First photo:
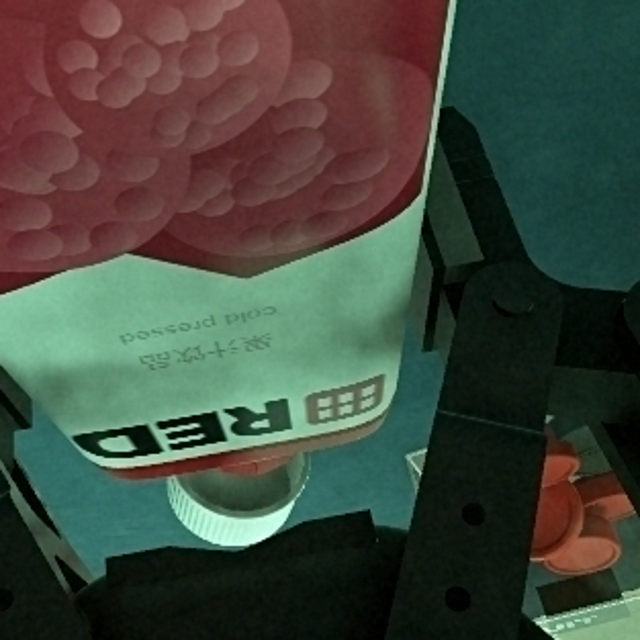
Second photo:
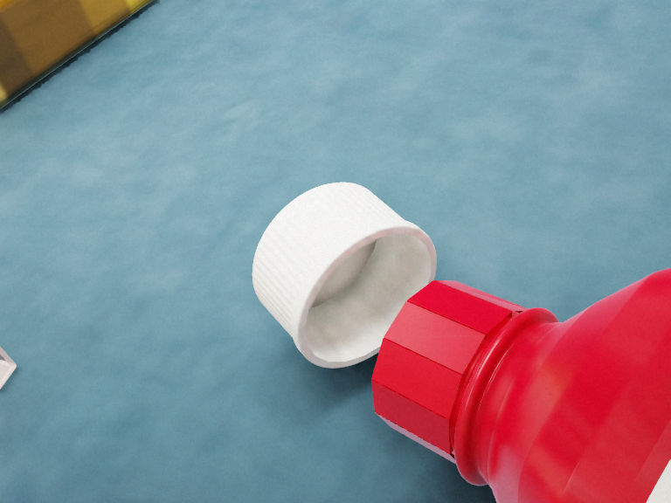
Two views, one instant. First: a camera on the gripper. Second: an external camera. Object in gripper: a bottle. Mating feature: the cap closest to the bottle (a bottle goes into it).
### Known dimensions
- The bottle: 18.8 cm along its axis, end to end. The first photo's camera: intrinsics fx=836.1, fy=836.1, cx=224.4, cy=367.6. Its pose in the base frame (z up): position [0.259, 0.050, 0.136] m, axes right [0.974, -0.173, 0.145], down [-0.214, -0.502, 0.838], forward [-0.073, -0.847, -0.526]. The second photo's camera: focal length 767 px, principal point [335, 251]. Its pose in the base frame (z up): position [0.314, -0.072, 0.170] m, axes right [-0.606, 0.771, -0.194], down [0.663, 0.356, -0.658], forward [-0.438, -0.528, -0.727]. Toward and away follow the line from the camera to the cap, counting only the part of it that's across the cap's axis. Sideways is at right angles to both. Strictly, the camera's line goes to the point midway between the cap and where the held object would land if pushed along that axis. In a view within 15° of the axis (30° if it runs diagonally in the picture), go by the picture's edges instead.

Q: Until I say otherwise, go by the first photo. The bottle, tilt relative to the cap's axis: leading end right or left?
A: right
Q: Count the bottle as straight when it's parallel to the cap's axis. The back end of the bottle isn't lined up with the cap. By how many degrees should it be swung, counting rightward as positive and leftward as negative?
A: +11.1°
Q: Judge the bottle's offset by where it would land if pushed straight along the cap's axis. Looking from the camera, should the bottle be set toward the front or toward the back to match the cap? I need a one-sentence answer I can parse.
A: It should be set toward the front.
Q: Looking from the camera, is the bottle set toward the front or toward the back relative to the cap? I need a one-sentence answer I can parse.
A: It is set toward the back.
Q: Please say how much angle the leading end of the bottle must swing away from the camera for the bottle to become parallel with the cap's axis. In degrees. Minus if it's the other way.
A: -12.6
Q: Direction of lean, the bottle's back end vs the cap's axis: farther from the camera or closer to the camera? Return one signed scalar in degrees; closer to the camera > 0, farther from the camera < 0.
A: 12.6
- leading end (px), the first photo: [248, 412]
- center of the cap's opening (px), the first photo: [240, 451]
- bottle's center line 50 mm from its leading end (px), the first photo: [222, 322]
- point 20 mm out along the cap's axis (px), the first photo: [250, 413]
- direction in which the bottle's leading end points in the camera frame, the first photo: [0.13, 0.40, 0.91]
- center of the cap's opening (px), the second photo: [370, 300]
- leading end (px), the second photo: [423, 353]
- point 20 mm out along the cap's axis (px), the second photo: [428, 355]
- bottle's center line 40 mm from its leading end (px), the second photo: [603, 438]
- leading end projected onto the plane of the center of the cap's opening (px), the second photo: [372, 304]
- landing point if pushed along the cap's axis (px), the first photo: [238, 445]
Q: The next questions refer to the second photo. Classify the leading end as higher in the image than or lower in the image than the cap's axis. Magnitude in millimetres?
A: lower, 0.4 mm
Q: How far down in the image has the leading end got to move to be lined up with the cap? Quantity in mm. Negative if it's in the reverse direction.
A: -0.4
